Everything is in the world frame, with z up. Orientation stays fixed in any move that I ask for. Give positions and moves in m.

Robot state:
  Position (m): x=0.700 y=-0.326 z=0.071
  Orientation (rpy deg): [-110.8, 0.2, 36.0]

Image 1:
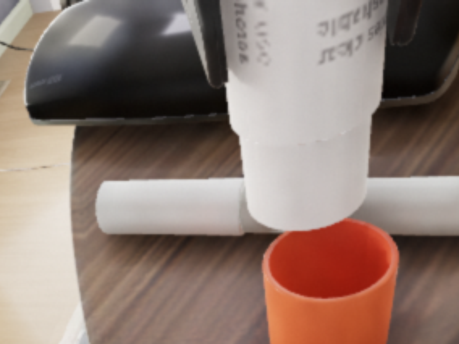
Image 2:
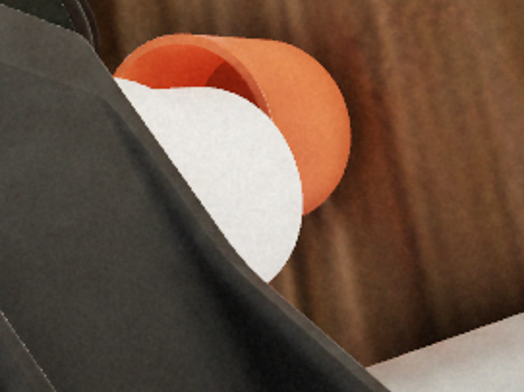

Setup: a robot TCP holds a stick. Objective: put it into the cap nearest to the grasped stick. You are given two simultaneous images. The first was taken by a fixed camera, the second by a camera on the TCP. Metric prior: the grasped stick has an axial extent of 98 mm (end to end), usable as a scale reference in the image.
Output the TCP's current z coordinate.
0.071 m
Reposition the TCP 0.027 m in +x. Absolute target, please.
x=0.727 y=-0.326 z=0.071
